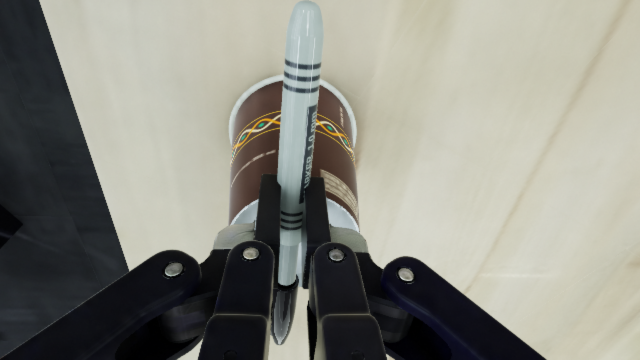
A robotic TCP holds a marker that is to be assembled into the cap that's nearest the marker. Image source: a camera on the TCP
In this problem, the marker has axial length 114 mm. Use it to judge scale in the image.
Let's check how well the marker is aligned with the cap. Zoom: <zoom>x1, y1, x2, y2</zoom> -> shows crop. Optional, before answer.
<zoom>230, 210, 330, 310</zoom>
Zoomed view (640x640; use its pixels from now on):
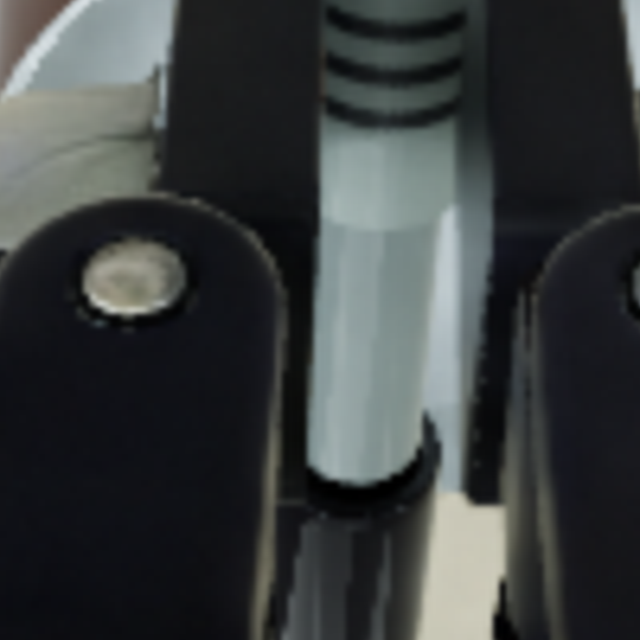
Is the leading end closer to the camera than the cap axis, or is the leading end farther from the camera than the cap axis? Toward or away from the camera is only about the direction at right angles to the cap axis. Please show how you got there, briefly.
Leading end at [358, 431], cap at [355, 445]
Gap along the axis ≈ 3.8 mm
Pushed straight in, it lands at [354, 466]
Its miss has a component of 21.3 px closer to the camera
Scale that way ≈ 11.08 px/mm
Offset = 21.3 / 11.08 = 1.9 mm
So: closer
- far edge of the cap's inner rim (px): [361, 390]
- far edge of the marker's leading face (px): [363, 382]
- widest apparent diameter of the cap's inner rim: 141 px
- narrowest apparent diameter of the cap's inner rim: 112 px
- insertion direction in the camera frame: [-0.12, 0.82, 0.56]
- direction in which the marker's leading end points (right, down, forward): [-0.11, 0.82, 0.56]
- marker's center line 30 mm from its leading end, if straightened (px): [388, 121]
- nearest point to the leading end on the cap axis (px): [359, 410]
